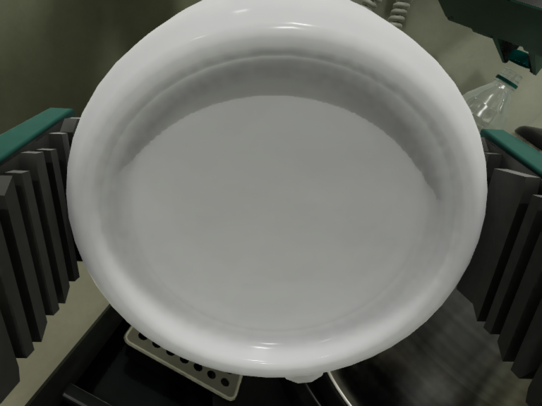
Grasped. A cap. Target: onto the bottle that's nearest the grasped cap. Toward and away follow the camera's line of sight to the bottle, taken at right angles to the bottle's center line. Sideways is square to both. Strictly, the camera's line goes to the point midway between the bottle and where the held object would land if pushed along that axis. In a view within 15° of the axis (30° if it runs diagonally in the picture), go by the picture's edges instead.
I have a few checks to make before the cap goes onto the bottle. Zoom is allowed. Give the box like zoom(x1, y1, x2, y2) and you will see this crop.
zoom(442, 20, 542, 120)
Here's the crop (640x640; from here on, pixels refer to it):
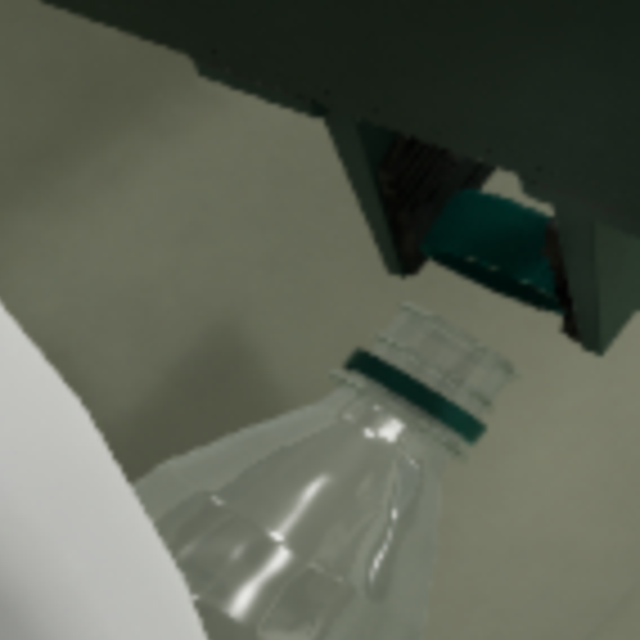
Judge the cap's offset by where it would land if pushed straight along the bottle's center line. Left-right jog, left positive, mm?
-1.7 mm
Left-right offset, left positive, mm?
1.7 mm
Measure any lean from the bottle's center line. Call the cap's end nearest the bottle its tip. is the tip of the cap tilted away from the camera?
no
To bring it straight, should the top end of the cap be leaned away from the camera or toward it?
Lean it 2 degrees toward the camera.
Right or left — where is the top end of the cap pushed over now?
It is pushed over to the left.
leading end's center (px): (496, 281)
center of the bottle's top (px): (462, 337)
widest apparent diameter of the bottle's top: 145 px
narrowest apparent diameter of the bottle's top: 11 px
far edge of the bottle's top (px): (458, 341)
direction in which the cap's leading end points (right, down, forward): [-0.41, 0.84, 0.35]
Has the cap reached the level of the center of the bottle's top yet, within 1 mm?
no
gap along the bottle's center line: 1.11 cm
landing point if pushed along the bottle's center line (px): (456, 331)
